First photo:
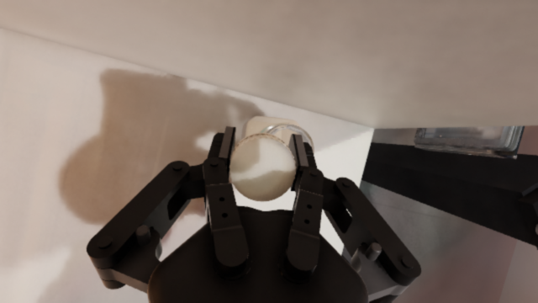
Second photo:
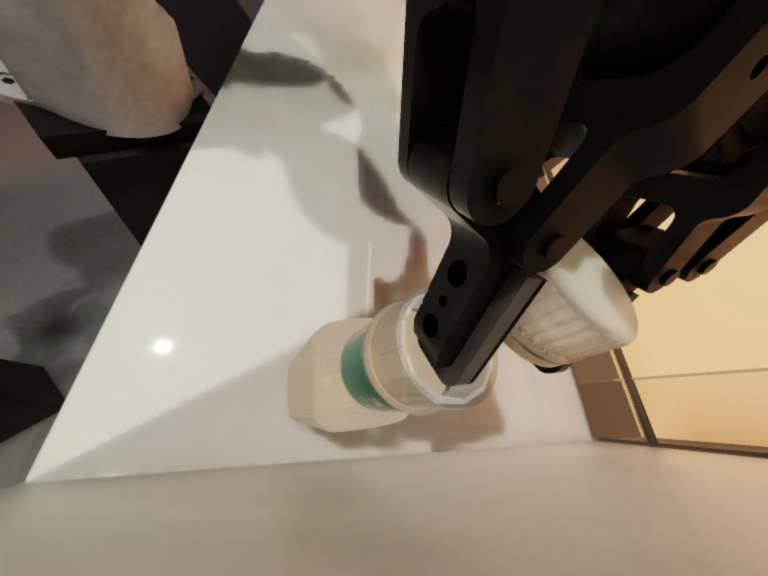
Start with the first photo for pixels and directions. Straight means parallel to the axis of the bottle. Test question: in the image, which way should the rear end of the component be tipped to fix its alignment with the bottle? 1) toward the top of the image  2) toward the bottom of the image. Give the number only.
1
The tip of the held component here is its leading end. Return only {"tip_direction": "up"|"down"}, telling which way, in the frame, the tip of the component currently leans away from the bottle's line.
{"tip_direction": "up"}
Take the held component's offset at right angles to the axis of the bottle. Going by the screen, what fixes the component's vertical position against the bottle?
Bring it higher
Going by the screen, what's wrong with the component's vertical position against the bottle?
It's low
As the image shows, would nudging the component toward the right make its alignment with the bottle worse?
No
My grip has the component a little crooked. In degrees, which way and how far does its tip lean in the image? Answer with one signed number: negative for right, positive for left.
-3°
